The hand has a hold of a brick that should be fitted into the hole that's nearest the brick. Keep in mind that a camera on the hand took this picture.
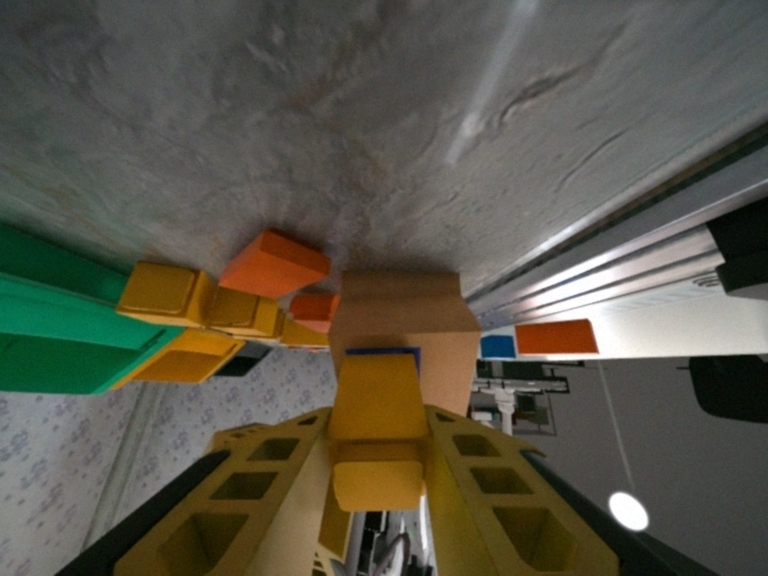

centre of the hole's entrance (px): [384, 374]
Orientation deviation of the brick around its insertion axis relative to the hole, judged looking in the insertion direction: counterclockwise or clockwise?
clockwise
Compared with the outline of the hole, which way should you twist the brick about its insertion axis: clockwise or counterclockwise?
Twist it counterclockwise.
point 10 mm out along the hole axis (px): [384, 392]
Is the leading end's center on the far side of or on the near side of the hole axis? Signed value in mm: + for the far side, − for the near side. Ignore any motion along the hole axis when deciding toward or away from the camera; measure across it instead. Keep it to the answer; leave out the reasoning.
-0.1
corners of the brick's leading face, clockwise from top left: [344, 355], [413, 353], [411, 404], [349, 405]
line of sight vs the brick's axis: 45°
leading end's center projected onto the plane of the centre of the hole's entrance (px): [379, 374]
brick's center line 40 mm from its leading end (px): [379, 475]
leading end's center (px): [379, 380]
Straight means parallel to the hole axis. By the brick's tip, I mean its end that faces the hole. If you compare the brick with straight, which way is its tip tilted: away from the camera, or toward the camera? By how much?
Away from the camera, 5 degrees
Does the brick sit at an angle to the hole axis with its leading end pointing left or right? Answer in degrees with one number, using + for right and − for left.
-1
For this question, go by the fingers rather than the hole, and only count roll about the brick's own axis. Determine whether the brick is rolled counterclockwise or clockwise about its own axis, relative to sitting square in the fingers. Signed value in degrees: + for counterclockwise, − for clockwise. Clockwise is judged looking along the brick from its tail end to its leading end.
+1
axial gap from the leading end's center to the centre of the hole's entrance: 3.8 mm
